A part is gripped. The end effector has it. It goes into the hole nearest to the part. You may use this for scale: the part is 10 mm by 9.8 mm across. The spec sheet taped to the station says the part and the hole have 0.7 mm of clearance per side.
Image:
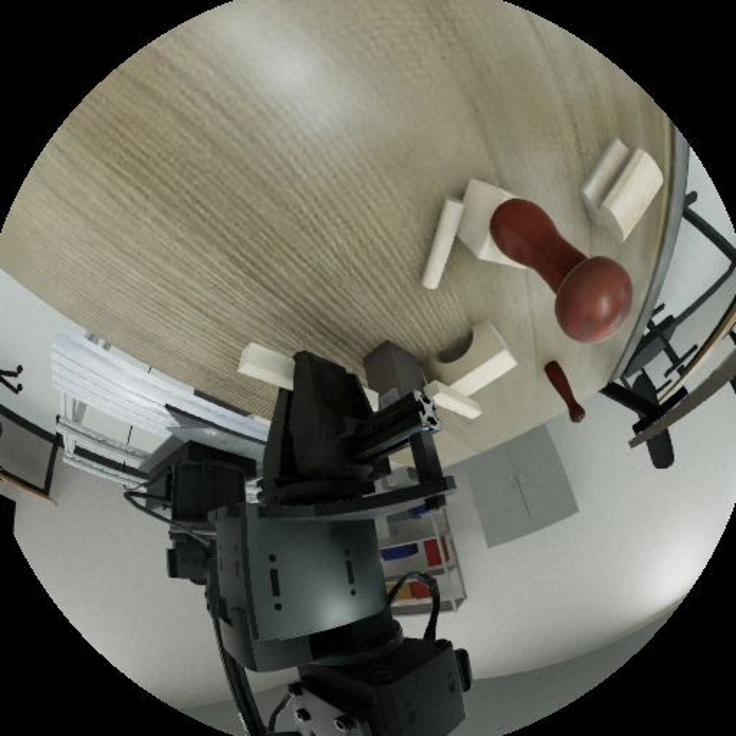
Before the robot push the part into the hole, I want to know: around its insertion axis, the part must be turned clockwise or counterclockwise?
Counterclockwise
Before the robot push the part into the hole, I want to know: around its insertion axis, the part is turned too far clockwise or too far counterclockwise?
Too far clockwise
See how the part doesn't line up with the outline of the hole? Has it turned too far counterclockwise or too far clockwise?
clockwise
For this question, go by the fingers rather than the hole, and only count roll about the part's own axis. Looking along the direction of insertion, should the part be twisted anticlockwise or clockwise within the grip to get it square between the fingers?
anticlockwise
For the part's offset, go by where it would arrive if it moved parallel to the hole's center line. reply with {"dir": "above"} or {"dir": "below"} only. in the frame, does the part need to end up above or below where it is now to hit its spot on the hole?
{"dir": "above"}
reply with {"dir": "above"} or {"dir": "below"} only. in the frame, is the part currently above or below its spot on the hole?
{"dir": "below"}
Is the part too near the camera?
Yes
